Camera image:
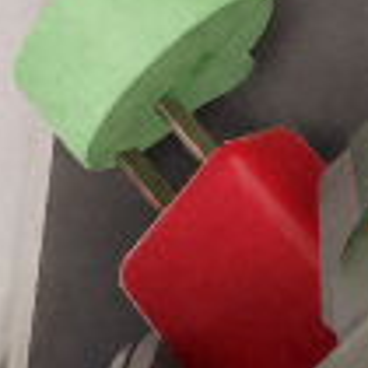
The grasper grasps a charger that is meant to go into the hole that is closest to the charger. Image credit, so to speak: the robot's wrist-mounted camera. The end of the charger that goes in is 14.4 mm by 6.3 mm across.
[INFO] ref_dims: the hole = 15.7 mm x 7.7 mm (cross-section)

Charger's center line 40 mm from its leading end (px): (302, 312)
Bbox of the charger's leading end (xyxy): [111, 95, 176, 157]
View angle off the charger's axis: 72°
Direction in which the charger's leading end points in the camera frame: [-0.62, -0.69, 0.38]
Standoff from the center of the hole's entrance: 2 mm
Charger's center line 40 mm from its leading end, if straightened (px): (308, 308)
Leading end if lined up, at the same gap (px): (188, 91)
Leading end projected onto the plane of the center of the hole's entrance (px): (137, 119)

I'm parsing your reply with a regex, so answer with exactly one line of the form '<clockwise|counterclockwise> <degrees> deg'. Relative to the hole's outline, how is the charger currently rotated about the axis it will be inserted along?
counterclockwise 10 deg

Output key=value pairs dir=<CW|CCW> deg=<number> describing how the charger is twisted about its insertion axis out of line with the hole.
dir=CCW deg=10

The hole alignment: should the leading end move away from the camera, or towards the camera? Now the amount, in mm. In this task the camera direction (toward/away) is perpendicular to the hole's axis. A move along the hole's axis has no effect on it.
Can't tell exactly from this view: somewhere between 4 mm towards and 7 mm away. I'd look again from closer, or from another side.

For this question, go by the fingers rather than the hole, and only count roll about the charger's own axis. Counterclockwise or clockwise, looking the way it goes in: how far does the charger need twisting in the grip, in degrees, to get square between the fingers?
clockwise, 15 degrees

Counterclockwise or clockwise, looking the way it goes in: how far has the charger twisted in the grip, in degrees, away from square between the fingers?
counterclockwise, 15 degrees

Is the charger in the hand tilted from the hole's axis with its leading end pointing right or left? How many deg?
Right, 2°

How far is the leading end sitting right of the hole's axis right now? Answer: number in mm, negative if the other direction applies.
-10

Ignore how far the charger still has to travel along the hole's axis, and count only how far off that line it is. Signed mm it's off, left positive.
10 mm
